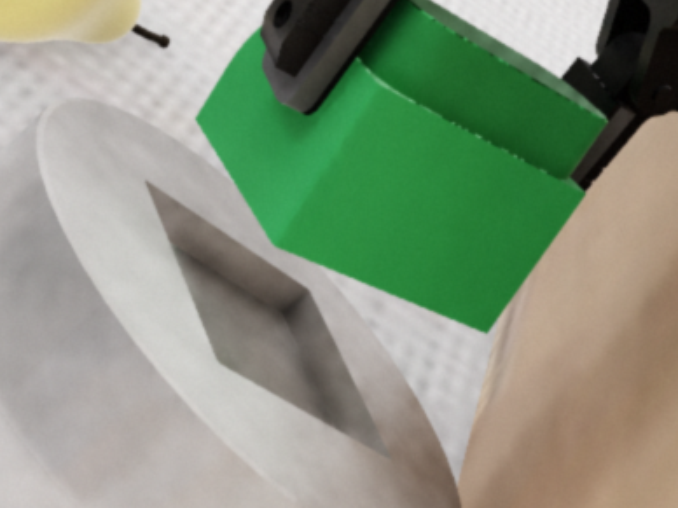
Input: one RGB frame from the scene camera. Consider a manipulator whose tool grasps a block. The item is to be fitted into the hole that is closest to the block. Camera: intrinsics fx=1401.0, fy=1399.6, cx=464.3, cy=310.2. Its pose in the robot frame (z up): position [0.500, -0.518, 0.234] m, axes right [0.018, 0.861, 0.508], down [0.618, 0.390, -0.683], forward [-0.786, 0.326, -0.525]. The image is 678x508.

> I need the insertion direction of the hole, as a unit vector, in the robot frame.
[0.22, -0.34, -0.92]
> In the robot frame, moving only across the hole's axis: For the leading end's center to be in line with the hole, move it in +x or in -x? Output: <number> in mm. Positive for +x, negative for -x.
5
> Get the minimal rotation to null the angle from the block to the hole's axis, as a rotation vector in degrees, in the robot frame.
[-14, 2, -4]
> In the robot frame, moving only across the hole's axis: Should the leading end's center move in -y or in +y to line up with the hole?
+y
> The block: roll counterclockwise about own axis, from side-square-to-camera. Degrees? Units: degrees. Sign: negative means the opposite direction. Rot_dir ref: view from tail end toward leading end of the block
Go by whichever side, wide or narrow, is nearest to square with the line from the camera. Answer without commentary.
33
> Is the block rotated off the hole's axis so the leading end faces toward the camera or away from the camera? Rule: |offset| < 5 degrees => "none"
none
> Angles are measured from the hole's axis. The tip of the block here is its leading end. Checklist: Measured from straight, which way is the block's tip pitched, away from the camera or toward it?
The tip is pitched 3° away from the camera.
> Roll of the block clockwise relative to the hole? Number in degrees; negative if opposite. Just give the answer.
6
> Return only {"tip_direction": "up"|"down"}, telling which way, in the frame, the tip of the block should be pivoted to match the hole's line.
{"tip_direction": "up"}
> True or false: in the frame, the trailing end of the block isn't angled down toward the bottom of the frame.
True
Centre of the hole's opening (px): [269, 321]
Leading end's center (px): [339, 224]
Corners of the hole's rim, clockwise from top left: [143, 178], [309, 289], [392, 461], [217, 362]
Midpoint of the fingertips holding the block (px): [408, 144]
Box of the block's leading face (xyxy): [193, 117, 489, 334]
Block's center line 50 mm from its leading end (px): [456, 46]
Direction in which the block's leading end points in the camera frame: [-0.55, 0.79, 0.26]
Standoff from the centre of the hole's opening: 28 mm
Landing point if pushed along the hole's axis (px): [254, 299]
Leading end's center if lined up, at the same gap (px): [355, 246]
